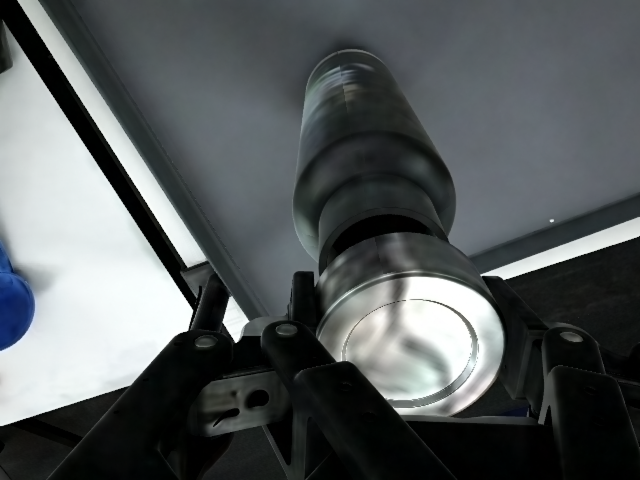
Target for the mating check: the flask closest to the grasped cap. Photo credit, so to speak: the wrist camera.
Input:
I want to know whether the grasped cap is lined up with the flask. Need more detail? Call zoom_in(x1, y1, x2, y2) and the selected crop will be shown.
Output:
zoom_in(300, 150, 570, 420)
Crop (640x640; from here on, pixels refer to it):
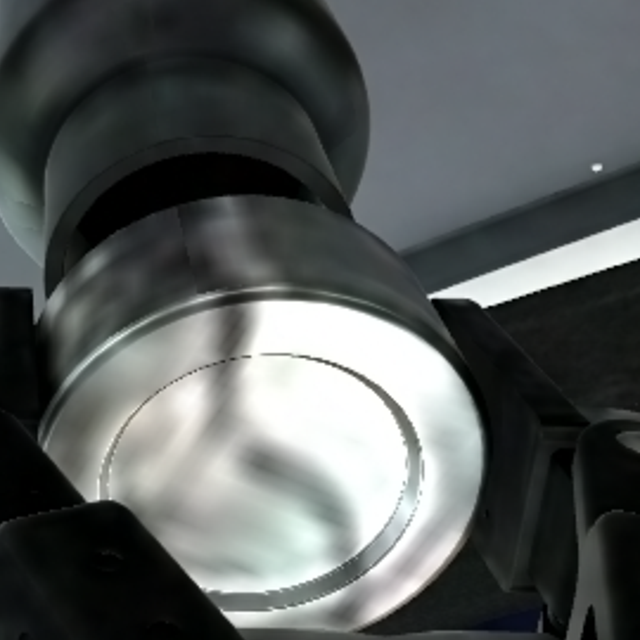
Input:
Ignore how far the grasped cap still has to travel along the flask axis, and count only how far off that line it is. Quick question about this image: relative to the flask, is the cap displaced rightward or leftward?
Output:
It's displaced rightward.
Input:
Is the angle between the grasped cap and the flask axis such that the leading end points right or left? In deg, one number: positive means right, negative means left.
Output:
-2
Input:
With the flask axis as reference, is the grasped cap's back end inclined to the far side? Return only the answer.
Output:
No
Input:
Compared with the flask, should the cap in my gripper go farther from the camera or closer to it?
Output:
It should go closer to the camera.
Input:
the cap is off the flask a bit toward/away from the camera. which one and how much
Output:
away, 2 mm
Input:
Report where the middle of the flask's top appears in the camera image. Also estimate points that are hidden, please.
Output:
[202, 278]
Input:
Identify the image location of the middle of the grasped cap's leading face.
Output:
[230, 378]
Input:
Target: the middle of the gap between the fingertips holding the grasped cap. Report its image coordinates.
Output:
[219, 345]
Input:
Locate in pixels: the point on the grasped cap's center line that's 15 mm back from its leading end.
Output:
[248, 446]
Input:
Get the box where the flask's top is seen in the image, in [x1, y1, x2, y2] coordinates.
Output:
[44, 134, 363, 404]
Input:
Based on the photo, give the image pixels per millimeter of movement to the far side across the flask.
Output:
5.6
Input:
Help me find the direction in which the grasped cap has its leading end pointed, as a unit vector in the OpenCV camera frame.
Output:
[-0.02, -0.44, 0.90]
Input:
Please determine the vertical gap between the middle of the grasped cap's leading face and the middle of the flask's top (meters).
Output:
0.022 m
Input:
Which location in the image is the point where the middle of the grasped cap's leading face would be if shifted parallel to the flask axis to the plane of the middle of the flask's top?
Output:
[210, 290]
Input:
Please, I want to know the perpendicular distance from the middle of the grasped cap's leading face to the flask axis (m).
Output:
0.003 m
